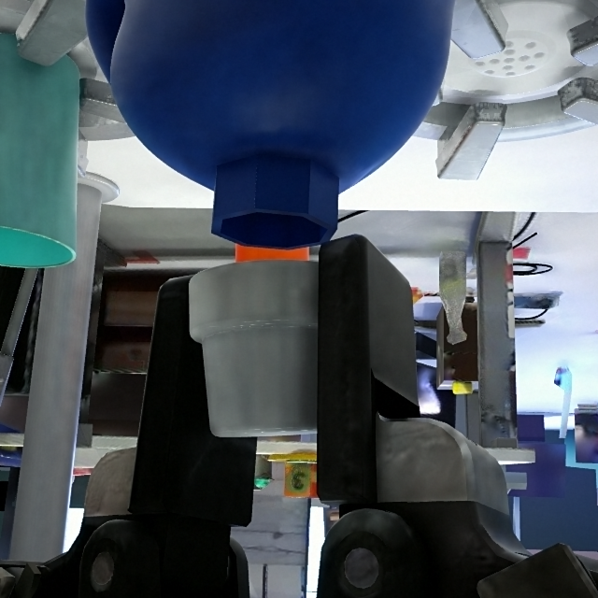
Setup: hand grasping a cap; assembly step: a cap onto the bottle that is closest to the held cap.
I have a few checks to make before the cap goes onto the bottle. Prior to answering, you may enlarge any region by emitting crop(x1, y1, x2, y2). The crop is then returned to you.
crop(50, 120, 410, 480)
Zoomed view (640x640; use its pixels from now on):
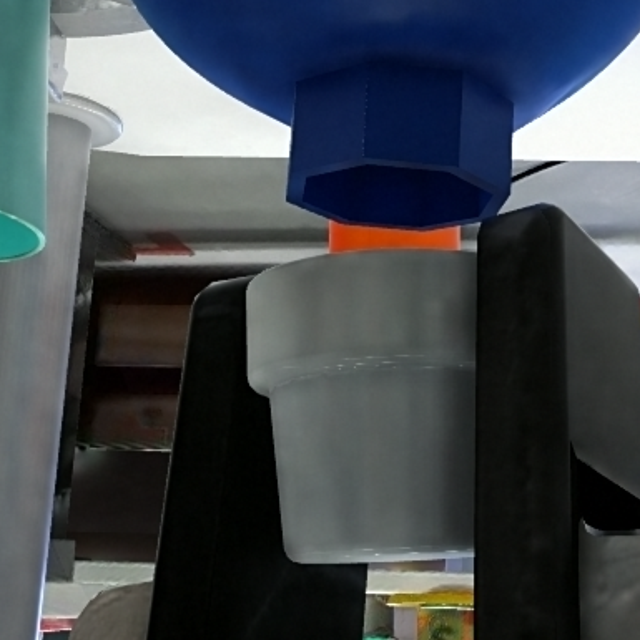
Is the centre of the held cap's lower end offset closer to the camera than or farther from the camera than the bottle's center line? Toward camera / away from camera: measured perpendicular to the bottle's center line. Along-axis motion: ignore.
farther
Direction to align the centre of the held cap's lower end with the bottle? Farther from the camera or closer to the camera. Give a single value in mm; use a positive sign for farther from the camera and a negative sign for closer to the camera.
-4
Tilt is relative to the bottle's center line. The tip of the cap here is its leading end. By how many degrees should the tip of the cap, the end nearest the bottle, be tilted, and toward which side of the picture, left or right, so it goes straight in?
4.4° to the right
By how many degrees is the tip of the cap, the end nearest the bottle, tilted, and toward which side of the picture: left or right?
4.4° to the left
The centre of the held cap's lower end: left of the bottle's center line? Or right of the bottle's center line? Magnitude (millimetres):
0 mm
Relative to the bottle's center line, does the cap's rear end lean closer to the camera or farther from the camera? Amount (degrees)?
1.3° farther
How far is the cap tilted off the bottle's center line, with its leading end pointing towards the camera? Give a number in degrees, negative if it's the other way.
1.3
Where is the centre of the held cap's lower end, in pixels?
(391, 283)
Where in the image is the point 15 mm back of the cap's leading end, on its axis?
(396, 454)
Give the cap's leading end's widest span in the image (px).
287
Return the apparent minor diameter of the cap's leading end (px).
67
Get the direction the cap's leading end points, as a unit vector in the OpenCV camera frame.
[-0.04, -0.98, 0.20]
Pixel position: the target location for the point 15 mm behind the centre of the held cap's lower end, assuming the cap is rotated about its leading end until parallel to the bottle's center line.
(382, 454)
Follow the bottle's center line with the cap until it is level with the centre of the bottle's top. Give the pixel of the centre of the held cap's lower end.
(394, 212)
